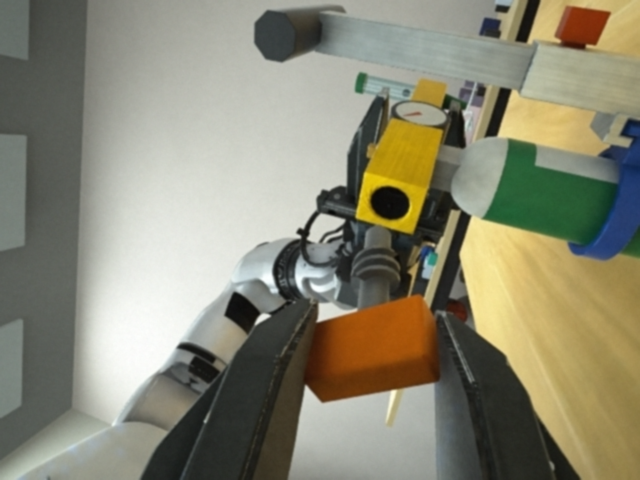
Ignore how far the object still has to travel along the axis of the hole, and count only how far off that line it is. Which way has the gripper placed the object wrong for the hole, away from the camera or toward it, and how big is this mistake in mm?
Toward the camera, 2.4 mm.

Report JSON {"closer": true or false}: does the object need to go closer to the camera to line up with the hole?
{"closer": false}

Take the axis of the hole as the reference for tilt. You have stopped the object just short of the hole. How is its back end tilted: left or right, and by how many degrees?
Right, 8°

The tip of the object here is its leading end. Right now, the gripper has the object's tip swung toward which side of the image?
Left

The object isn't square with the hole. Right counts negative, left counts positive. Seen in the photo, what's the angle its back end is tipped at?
-8°

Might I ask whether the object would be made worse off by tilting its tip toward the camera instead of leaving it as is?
No

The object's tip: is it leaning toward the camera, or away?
away

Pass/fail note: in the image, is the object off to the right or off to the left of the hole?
Off to the left

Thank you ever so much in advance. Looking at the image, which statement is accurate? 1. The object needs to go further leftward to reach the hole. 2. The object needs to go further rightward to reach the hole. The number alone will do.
2
